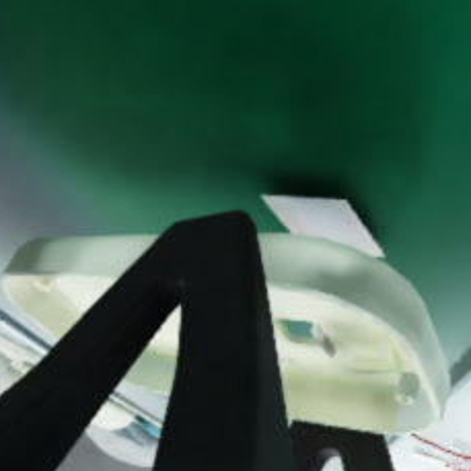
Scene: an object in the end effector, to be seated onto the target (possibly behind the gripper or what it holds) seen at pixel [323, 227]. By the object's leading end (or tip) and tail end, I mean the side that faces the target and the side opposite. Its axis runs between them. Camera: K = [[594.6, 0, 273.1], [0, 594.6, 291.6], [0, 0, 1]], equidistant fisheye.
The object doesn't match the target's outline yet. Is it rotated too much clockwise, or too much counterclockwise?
It's rotated too much clockwise.

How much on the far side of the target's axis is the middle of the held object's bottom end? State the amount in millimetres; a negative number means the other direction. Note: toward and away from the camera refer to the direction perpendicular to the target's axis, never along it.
-1.5

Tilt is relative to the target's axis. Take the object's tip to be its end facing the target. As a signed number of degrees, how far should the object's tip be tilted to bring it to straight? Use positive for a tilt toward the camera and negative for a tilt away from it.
+9°

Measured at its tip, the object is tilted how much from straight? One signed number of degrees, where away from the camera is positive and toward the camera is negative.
+9°

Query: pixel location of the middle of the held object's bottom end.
(212, 309)

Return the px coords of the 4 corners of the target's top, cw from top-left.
(259, 196), (346, 199), (384, 257), (304, 249)

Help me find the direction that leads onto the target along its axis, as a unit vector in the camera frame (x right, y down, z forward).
[0.36, -0.88, 0.32]

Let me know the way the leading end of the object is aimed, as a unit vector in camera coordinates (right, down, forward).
[0.33, -0.83, 0.46]

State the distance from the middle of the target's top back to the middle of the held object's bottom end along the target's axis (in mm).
28.3 mm

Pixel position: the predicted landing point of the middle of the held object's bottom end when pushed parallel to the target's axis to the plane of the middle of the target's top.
(263, 198)

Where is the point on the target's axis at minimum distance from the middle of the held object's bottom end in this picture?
(278, 339)
